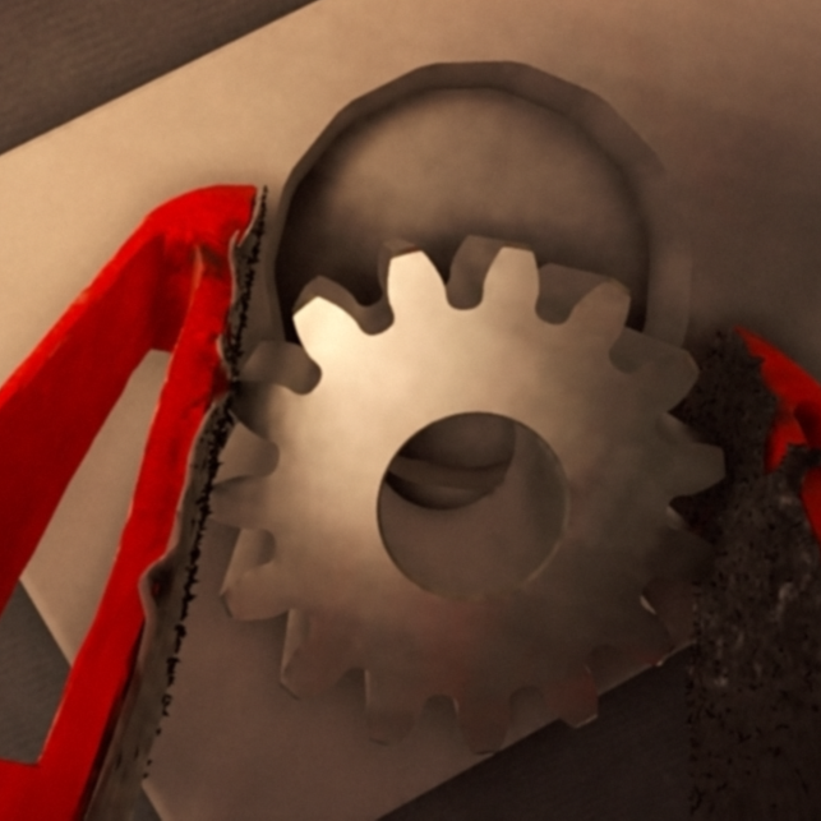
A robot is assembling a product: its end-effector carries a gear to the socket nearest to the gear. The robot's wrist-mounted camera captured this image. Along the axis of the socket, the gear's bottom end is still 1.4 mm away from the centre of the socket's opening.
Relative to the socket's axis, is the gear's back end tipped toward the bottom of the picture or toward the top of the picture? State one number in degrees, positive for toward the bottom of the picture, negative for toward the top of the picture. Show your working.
Leading end at [444, 439]
20 mm back along its center line: [466, 489]
If it were straight, that would be at [466, 474]
The difference has a component of 14.8 px toward the bottom of the picture
At about 11.64 px/mm, that's 14.8 / 11.64 = 1.3 mm
Its back end leans asin(1.3 / 20) = 4° that way, so its leading end points toward the top of the picture
So: 4
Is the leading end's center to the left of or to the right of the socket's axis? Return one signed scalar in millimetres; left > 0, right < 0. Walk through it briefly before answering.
Leading end at [444, 439], socket at [484, 279]
Gap along the axis ≈ 1.4 mm
Pushed straight in, it lands at [442, 437]
Its miss has a component of 41.5 px left
Scale that way ≈ 9.48 px/mm
Offset = 41.5 / 9.48 = 4.4 mm
So: 4.4
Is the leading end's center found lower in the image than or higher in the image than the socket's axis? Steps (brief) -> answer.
Leading end at [444, 439], socket at [484, 279]
Gap along the axis ≈ 1.4 mm
Pushed straight in, it lands at [442, 437]
Its miss has a component of 158.1 px toward the bottom of the picture
Scale that way ≈ 9.52 px/mm
Offset = 158.1 / 9.52 = 16.6 mm
So: lower
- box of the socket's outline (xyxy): [266, 60, 691, 489]
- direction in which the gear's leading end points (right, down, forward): [-0.12, -0.14, 0.98]
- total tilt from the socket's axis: 4 degrees
